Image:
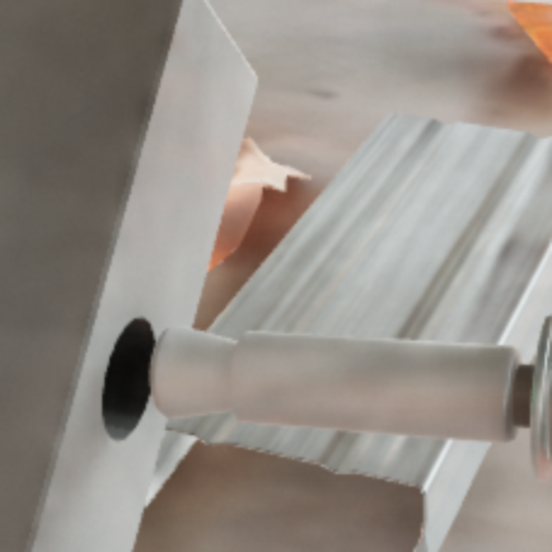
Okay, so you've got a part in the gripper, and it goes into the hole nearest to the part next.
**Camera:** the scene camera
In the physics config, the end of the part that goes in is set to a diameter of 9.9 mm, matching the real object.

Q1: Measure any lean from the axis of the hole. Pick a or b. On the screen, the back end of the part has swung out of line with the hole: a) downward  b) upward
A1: b
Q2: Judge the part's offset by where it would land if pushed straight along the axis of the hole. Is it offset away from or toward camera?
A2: Toward
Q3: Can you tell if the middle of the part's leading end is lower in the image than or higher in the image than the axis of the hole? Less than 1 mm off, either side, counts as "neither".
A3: Higher
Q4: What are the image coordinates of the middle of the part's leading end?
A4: (156, 370)
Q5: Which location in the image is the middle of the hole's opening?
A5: (129, 379)
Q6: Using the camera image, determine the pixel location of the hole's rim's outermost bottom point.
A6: (116, 441)
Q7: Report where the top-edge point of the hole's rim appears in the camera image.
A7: (143, 317)
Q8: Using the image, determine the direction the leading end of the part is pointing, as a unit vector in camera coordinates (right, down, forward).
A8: [-0.94, -0.08, 0.32]
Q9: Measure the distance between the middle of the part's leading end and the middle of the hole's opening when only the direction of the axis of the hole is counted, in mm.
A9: 3.9
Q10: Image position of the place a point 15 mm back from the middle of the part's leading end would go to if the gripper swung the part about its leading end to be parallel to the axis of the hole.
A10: (290, 399)
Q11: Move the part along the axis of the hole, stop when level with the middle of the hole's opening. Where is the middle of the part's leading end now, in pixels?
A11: (123, 363)
